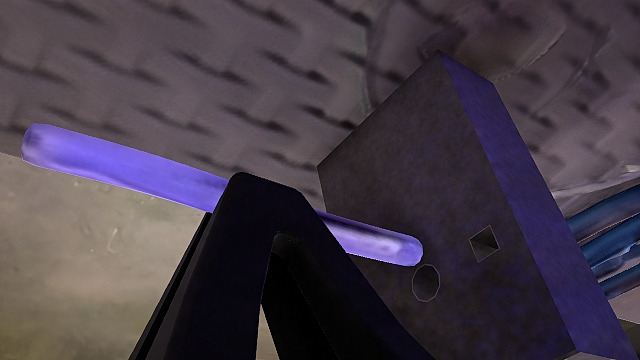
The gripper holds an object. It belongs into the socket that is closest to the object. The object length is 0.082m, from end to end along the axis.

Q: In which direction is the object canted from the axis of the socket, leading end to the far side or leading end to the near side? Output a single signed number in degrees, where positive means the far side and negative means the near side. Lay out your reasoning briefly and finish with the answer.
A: If it were straight, the object would be seen about 44° from end-on
It's seen about 48° from end-on
Its tail end leans 48 - 44 = 4° to the far side, so its leading end points to the near side
=> -4
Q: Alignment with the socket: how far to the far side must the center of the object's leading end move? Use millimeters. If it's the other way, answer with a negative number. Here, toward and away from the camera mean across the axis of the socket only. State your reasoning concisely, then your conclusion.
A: Leading end at (415,253), socket at (425,282)
Gap along the axis ≈ 6.1 mm
Pushed straight in, it lands at (433,259)
Its miss has a component of 1.9 px to the near side
Scale that way ≈ 3.27 px/mm
Offset = 1.9 / 3.27 = 0.6 mm
=> 0.6
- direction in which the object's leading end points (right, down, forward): [0.81, 0.27, 0.51]
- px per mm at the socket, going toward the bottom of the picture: 4.4
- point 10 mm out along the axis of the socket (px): (395,274)
